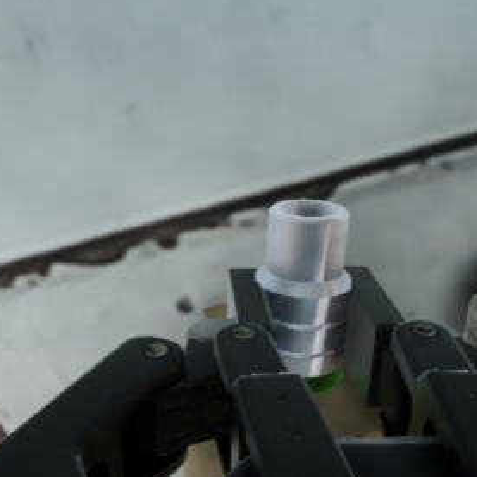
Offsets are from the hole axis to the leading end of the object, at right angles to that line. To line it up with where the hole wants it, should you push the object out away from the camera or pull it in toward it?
Push out
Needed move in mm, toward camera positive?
-2.8 mm
